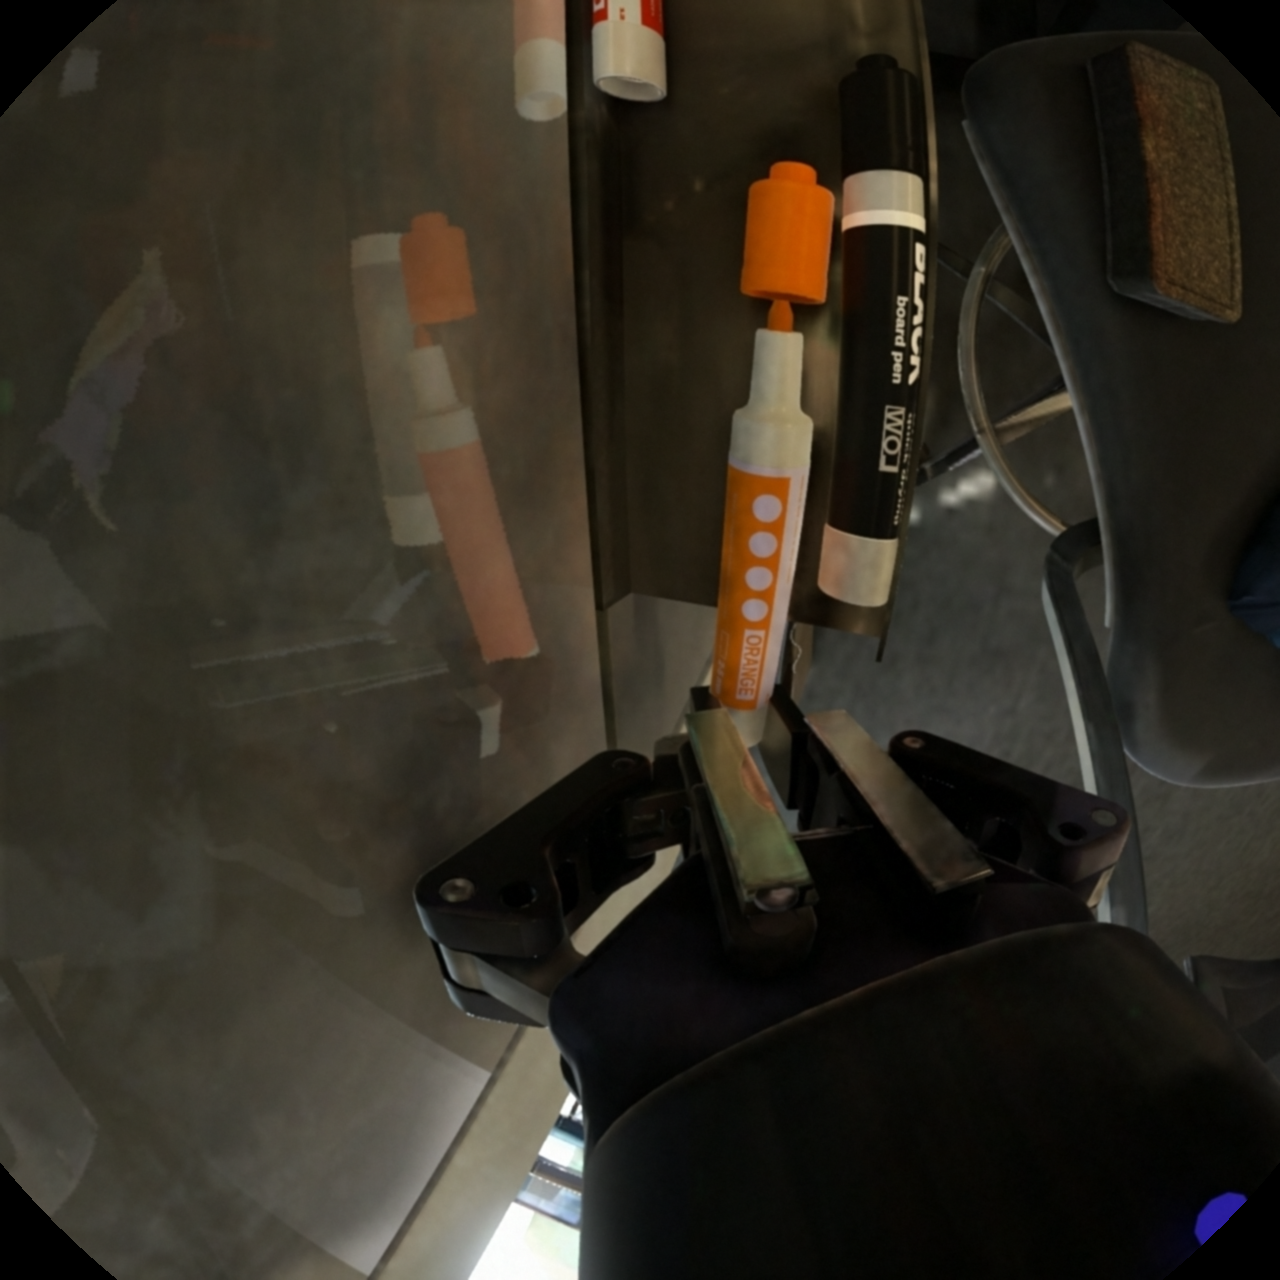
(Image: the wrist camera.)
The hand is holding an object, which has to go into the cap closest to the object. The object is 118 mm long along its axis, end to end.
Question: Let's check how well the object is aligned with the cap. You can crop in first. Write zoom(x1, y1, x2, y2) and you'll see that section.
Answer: zoom(650, 220, 890, 460)
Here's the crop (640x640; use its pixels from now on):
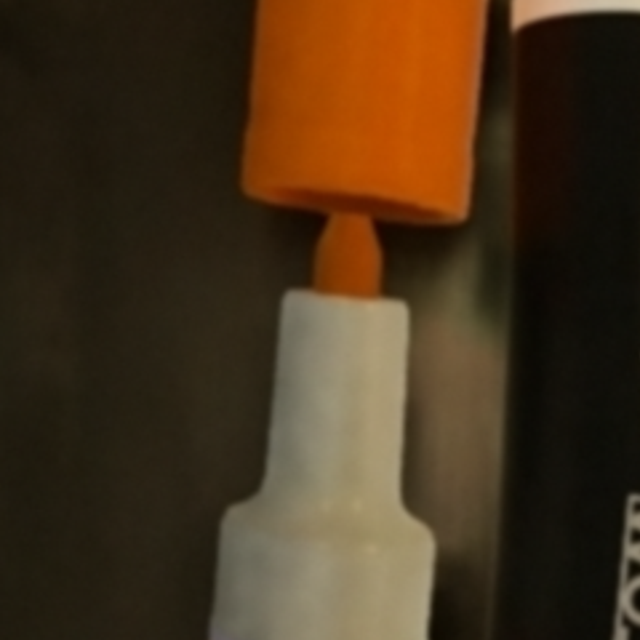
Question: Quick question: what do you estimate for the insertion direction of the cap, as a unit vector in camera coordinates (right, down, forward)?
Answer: [0.06, -0.87, -0.49]
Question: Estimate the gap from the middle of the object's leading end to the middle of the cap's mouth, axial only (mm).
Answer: 1.8 mm
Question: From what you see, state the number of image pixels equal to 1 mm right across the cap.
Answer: 12.7
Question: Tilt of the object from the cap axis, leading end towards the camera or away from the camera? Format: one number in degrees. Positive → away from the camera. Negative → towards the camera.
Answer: -6.1
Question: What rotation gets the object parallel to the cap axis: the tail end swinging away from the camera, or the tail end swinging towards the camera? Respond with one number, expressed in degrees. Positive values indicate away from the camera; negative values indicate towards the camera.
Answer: -6.1
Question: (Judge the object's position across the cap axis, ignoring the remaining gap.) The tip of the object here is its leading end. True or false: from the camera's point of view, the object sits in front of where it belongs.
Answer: True
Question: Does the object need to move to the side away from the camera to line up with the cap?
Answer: Yes
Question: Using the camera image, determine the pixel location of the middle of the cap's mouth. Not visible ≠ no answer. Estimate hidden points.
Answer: (353, 205)
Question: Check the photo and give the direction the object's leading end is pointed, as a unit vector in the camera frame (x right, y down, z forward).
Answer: [0.00, -0.82, -0.57]
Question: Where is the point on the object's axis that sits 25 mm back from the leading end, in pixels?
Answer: (329, 531)
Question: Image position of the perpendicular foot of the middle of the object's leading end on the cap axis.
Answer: (351, 226)
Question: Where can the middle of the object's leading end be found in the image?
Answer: (350, 213)
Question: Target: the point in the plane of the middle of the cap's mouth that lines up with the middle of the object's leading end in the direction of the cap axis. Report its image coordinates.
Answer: (352, 191)
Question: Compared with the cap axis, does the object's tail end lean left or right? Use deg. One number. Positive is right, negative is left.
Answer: 2.4
